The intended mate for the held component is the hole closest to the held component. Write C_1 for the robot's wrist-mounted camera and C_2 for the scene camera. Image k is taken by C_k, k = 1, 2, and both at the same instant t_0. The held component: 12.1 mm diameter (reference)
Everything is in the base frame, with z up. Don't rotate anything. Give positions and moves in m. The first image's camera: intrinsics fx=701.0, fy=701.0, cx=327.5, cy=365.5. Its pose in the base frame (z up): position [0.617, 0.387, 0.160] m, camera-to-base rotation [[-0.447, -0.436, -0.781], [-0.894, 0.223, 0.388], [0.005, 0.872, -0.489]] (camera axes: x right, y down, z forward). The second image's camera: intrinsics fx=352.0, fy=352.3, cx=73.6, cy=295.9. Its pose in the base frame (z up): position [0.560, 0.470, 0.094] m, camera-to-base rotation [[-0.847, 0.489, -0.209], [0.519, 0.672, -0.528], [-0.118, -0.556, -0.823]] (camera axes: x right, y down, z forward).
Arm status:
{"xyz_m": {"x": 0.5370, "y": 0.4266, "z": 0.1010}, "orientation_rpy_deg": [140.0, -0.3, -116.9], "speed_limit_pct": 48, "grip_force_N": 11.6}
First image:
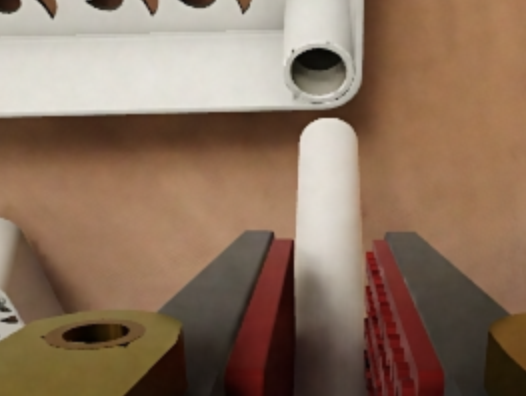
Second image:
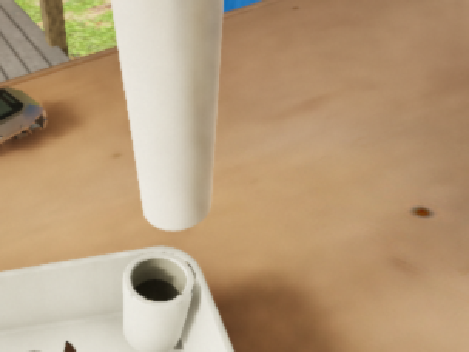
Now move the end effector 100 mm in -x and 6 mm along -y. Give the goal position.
{"x": 0.4370, "y": 0.4206, "z": 0.1010}
